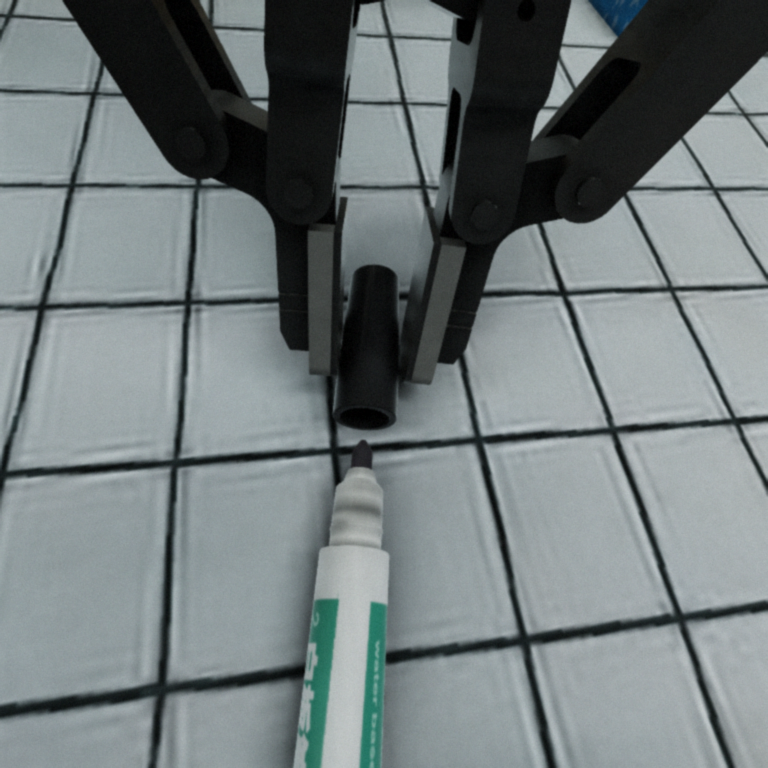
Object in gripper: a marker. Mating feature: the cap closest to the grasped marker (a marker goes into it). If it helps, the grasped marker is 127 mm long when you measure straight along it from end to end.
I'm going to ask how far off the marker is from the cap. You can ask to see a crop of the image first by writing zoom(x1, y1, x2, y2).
zoom(300, 360, 500, 560)
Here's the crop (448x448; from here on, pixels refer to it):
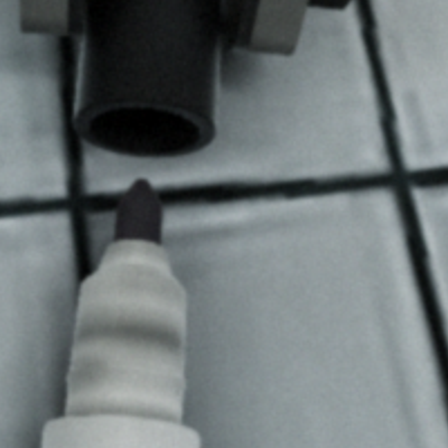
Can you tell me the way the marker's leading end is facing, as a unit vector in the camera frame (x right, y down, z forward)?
[0.05, -0.86, 0.51]
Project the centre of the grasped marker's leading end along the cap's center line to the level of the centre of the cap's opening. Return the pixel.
[145, 132]
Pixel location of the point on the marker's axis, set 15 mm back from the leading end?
[131, 317]
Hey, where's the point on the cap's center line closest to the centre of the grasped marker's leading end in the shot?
[141, 178]
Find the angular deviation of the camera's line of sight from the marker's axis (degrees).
66
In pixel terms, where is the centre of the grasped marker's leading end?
[142, 179]
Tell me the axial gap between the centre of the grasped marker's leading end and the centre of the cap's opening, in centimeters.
0.6
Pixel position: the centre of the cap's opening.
[144, 131]
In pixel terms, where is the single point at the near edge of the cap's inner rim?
[146, 107]
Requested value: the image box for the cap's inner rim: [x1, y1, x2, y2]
[89, 107, 200, 152]
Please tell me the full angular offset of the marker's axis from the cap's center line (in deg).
3
